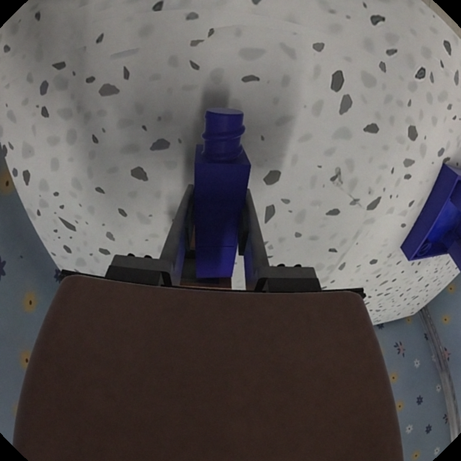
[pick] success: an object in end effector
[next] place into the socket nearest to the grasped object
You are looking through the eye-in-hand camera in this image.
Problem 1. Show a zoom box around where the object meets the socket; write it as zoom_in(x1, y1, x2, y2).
zoom_in(130, 130, 290, 290)
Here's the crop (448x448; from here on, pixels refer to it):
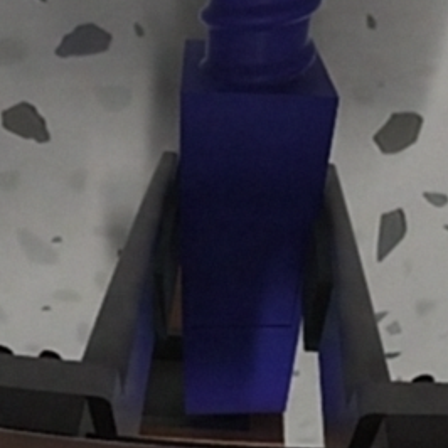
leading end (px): (232, 374)
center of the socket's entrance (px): (187, 375)
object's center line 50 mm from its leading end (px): (240, 250)
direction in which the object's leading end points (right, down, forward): [-0.10, 0.74, 0.67]
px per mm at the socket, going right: 3.2
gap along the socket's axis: 1.9 mm
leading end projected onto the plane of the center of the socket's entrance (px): (232, 378)
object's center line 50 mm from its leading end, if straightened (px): (240, 250)
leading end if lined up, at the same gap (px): (186, 371)
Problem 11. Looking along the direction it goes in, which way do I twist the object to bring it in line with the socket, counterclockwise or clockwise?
Twist it 5° clockwise.
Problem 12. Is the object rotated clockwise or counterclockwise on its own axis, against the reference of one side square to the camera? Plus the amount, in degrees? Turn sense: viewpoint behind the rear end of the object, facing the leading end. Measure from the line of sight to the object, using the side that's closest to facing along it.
counterclockwise, 6 degrees
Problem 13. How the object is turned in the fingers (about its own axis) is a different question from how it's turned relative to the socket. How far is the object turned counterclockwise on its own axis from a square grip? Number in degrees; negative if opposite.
+6
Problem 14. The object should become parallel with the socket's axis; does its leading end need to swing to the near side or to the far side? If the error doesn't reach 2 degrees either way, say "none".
none
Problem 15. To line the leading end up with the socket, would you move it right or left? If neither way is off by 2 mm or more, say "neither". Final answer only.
left
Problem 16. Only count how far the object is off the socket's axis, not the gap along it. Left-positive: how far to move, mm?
14.4 mm
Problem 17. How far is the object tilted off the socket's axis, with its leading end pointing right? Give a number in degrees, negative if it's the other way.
0
